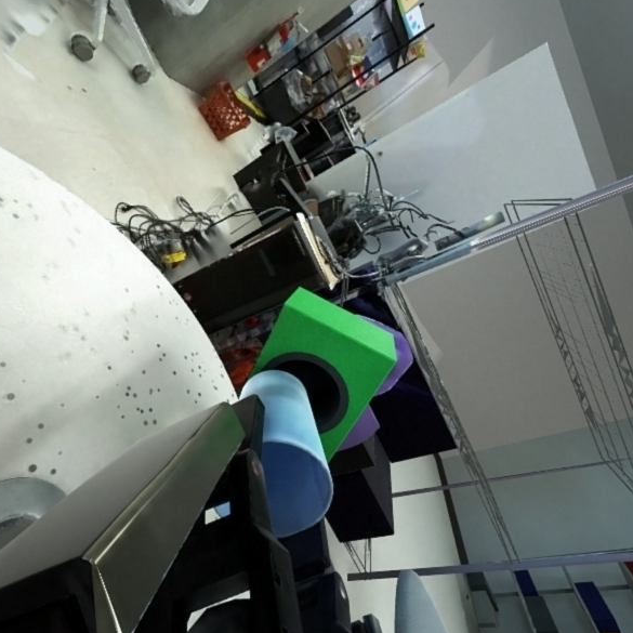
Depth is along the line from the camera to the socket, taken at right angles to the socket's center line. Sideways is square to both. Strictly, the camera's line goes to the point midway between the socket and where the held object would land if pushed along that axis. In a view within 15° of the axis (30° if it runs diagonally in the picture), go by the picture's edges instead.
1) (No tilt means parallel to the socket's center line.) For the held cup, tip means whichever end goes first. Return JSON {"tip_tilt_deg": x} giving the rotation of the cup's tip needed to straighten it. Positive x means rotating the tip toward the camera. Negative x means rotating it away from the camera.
{"tip_tilt_deg": 6}
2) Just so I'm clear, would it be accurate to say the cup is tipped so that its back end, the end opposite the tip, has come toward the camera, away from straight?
Yes
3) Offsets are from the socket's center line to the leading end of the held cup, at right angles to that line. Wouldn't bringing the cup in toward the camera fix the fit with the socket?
Yes
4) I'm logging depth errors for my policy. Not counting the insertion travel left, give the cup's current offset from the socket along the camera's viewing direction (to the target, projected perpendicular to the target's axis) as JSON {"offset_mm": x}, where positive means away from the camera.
{"offset_mm": 6.8}
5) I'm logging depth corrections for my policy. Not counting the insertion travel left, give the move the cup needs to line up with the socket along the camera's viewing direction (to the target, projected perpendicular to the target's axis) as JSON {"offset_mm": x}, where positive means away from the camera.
{"offset_mm": -6.8}
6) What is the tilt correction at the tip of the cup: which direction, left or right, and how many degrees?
Right, 14°
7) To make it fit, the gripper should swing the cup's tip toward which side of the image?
Right
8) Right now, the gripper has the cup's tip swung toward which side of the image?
Left
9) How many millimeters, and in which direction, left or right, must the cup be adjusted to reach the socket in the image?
13.0 mm, right
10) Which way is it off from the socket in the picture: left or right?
Left
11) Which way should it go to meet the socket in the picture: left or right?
Right
